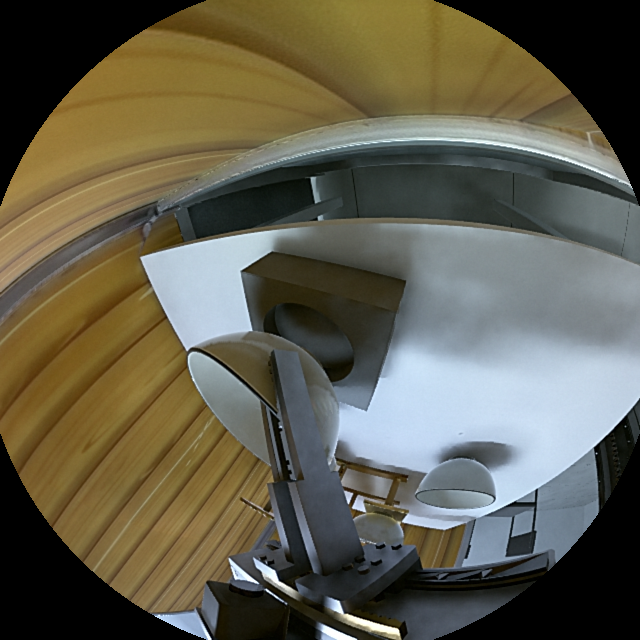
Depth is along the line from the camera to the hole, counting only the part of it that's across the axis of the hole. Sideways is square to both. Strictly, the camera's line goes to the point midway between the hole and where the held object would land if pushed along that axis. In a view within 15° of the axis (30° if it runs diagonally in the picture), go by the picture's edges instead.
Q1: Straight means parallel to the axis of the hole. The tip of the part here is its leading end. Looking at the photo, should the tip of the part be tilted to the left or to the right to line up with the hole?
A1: To the left.

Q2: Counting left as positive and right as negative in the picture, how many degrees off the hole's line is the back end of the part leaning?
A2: 8.2°

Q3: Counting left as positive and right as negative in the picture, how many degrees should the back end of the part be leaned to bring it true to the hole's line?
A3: -8.2°

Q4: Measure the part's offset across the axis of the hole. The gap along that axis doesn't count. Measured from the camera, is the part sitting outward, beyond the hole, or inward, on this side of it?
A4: Outward

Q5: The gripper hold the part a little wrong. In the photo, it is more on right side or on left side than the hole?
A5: Right side

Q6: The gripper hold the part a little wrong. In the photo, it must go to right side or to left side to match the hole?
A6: Left side
